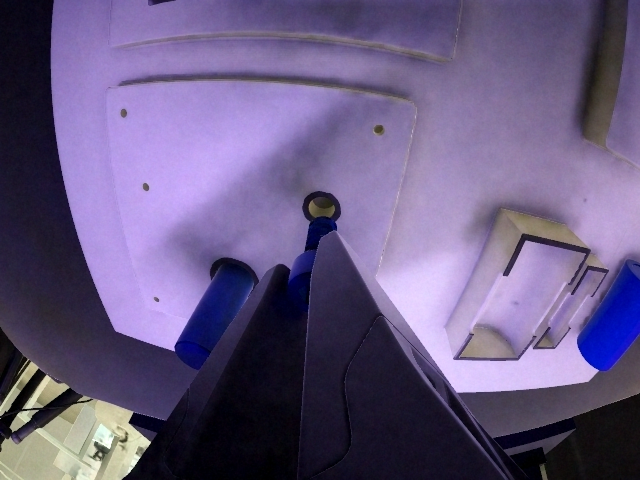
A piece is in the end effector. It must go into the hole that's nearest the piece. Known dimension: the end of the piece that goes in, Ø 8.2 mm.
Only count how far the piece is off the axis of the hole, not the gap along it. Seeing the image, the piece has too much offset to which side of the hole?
The right

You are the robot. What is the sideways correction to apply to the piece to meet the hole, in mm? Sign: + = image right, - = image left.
-1.6 mm
